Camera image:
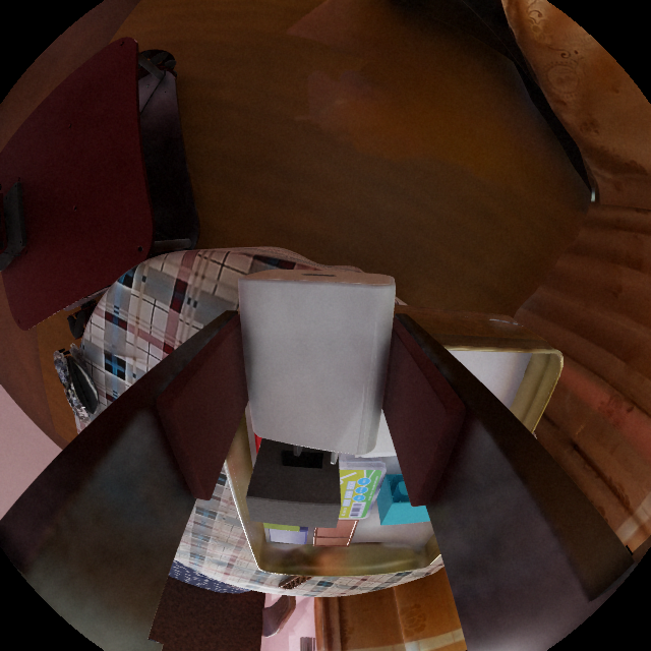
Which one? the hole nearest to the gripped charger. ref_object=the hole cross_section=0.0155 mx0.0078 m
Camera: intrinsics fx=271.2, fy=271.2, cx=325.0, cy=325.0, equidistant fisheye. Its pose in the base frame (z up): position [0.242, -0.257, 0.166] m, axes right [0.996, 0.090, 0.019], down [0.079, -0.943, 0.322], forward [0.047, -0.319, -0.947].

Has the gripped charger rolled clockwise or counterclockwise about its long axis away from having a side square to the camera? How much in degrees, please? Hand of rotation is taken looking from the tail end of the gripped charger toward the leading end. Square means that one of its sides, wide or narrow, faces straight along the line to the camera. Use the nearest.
16° clockwise
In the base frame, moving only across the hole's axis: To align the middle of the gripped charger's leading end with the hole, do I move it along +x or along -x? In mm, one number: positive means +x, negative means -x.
-5.1
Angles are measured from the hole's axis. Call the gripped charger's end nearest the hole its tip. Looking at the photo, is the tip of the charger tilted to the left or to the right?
To the right.
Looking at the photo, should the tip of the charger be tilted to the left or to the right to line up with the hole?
To the left.
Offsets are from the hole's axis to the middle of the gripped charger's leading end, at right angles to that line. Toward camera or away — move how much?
1.9 mm away from the camera.
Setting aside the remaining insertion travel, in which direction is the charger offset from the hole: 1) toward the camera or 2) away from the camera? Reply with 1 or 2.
1
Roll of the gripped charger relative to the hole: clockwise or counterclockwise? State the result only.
clockwise
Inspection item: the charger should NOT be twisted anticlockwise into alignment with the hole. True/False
False
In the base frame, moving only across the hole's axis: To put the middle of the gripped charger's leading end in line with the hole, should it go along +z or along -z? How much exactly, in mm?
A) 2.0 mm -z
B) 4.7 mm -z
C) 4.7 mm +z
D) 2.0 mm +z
A
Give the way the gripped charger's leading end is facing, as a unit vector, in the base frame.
[0.07, -1.00, 0.01]
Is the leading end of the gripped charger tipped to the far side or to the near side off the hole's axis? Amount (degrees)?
1° to the near side
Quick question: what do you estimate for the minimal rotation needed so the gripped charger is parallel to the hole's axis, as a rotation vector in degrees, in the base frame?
[1, 0, -3]
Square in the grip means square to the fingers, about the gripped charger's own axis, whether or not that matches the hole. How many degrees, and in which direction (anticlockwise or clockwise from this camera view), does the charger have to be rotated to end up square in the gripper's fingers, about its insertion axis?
15°, anticlockwise
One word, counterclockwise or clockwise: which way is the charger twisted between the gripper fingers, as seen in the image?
clockwise
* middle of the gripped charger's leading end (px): x=316, y=457
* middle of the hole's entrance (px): x=301, y=459
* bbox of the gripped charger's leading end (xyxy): [293, 448, 338, 467]
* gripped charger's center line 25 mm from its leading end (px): x=316, y=398
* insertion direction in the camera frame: [-0.07, 0.94, 0.32]
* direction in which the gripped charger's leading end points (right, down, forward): [-0.02, 0.95, 0.31]
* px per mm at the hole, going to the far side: 2.0
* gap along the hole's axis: 3.2 mm
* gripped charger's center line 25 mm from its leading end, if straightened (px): x=321, y=399
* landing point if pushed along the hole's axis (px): x=315, y=463
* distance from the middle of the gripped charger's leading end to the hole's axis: 5.5 mm
